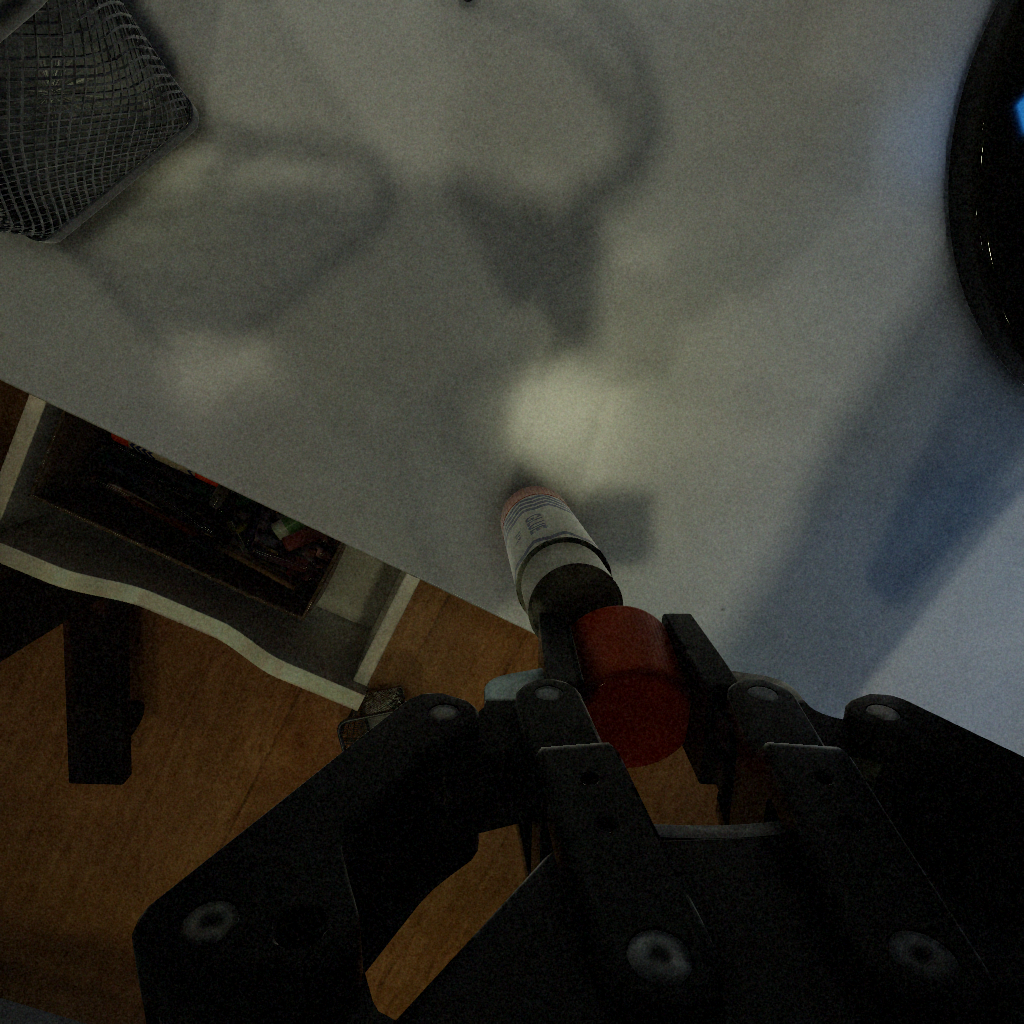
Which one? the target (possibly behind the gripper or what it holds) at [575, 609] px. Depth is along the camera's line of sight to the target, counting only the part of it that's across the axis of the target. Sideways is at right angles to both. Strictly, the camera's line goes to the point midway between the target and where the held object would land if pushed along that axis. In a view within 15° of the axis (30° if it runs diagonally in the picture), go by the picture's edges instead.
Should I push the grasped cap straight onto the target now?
No. Tilt the grasped cap's tail end 8° right and 9° toward the camera, pivoting on its leading end. Shift the grasped cap 4 mm left and 13 mm toward the camera. Then slide it straight on.
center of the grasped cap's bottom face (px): (615, 652)
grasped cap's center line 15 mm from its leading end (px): (625, 693)
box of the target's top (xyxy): [528, 563, 623, 654]
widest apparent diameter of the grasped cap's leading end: 112 px
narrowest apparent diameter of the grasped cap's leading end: 91 px
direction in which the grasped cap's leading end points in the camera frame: [-0.02, -0.41, 0.91]
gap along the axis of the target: 5 mm
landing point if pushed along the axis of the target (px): (611, 645)
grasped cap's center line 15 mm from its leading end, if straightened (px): (630, 681)
